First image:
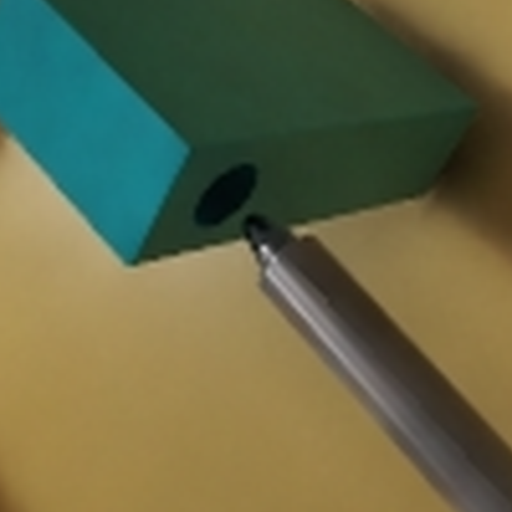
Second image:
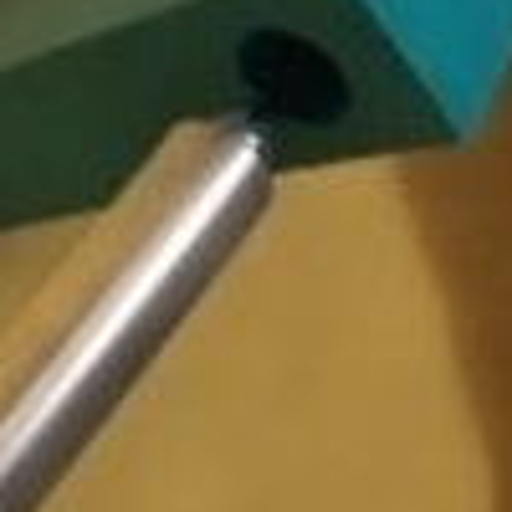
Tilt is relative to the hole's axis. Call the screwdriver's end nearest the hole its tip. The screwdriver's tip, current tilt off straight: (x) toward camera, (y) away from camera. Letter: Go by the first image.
x
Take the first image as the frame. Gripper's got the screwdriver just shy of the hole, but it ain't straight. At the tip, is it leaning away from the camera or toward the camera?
Toward
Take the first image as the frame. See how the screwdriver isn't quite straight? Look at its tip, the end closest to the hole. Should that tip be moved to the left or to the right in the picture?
Left
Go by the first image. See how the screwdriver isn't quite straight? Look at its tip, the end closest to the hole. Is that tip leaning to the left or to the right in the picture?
Right
